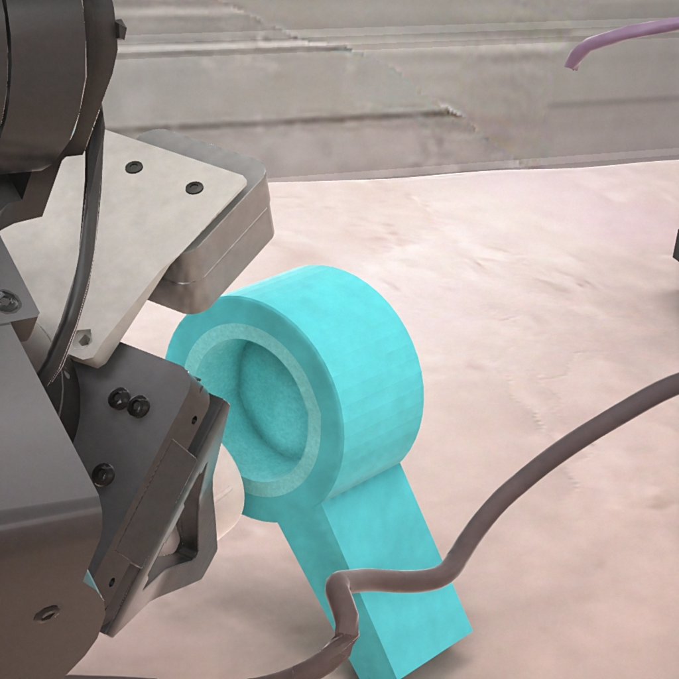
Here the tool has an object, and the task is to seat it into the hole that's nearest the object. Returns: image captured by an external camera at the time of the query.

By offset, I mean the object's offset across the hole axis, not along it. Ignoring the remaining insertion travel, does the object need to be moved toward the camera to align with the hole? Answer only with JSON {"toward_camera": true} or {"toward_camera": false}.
{"toward_camera": true}
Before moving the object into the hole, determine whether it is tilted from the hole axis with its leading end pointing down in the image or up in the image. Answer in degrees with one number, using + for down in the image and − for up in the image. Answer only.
-10
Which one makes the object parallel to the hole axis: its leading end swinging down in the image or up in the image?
Down
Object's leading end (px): [190, 475]
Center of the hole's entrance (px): [249, 410]
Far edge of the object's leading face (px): [149, 493]
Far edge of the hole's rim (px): [201, 432]
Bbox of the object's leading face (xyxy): [137, 414, 246, 534]
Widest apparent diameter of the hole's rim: 149 px
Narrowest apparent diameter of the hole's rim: 106 px
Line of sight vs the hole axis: 45 degrees
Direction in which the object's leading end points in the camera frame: [0.53, -0.41, 0.74]
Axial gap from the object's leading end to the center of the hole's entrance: 9 mm
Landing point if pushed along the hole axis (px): [210, 465]
